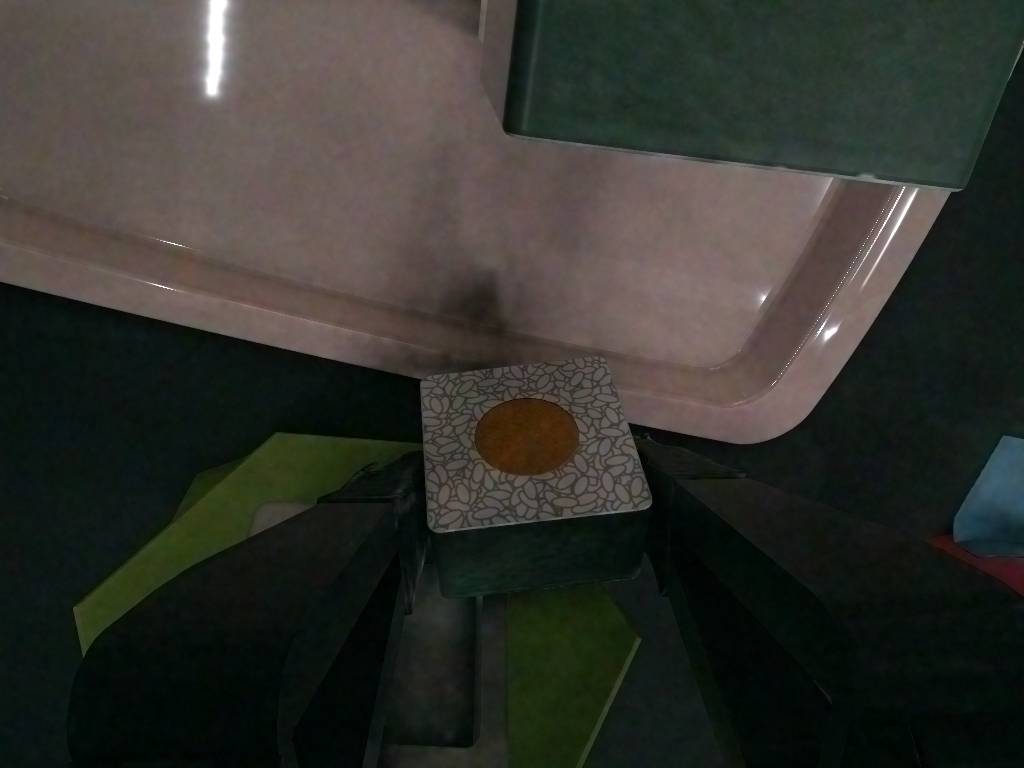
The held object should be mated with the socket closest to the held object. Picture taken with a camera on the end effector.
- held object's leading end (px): (527, 506)
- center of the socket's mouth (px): (368, 622)
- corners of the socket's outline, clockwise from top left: (276, 518), (483, 532), (480, 748), (219, 738)
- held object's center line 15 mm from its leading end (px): (526, 456)
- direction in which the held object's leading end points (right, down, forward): [0.03, 0.72, 0.70]
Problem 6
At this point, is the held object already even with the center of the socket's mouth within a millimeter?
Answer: no
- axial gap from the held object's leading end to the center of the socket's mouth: 8.2 mm
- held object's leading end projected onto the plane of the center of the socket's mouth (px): (521, 530)
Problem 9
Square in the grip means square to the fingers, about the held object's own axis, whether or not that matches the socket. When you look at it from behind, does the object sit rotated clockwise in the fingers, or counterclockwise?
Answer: counterclockwise
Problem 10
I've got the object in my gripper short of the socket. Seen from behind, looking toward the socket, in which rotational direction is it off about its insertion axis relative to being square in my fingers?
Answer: Counter-clockwise
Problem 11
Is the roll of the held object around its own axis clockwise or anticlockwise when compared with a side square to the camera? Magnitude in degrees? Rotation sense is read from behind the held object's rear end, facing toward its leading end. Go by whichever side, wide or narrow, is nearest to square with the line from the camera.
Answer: anticlockwise, 7°
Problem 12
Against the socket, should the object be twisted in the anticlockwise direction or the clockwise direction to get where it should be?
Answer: clockwise
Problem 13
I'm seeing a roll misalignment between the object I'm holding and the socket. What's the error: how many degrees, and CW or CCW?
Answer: 7° CCW
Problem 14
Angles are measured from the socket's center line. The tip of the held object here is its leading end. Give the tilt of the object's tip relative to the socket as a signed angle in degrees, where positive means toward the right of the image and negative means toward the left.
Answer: +10°
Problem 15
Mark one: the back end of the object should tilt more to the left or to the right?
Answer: right
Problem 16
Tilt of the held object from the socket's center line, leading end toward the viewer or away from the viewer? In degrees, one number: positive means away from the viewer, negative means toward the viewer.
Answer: 1
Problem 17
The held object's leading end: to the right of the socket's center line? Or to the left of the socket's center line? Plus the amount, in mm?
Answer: right, 26.4 mm
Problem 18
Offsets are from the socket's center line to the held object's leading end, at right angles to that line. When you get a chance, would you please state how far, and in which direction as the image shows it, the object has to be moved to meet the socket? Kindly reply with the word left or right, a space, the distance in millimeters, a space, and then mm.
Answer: left 26.4 mm
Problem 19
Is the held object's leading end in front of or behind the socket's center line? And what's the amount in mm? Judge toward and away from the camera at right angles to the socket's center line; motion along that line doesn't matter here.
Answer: behind, 24.2 mm
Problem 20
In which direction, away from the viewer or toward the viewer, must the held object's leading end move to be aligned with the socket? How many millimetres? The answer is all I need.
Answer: toward, 24.2 mm
